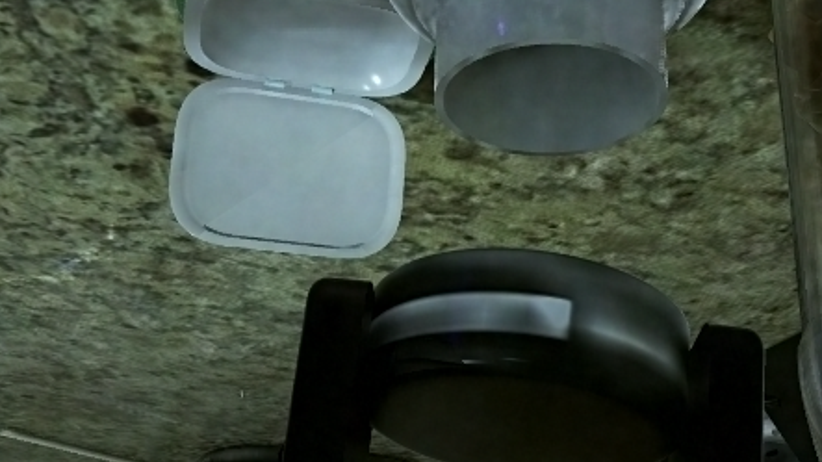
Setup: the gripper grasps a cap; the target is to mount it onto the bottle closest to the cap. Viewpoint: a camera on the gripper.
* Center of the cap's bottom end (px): (529,323)
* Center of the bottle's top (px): (550,103)
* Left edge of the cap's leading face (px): (372,308)
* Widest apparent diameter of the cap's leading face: 321 px
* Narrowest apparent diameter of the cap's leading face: 134 px
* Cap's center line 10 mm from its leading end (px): (520,397)
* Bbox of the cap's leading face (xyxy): [371, 245, 690, 383]
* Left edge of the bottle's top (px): (432,105)
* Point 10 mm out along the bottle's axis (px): (551,169)
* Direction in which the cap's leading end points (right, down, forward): [0.12, -0.88, 0.45]
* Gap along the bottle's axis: 31.1 mm
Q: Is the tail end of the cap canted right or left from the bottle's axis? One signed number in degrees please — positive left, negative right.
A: 6.2
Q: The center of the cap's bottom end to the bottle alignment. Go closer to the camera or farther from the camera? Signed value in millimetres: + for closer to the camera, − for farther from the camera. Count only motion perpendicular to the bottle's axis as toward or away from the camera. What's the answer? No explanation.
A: 0.5
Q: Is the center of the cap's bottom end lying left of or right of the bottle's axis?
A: Left
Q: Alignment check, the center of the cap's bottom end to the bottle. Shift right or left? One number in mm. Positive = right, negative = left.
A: 3.1
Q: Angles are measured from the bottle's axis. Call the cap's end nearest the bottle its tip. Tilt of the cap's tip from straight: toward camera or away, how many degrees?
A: Away, 6.6°
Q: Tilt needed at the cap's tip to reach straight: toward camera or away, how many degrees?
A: Toward, 6.6°
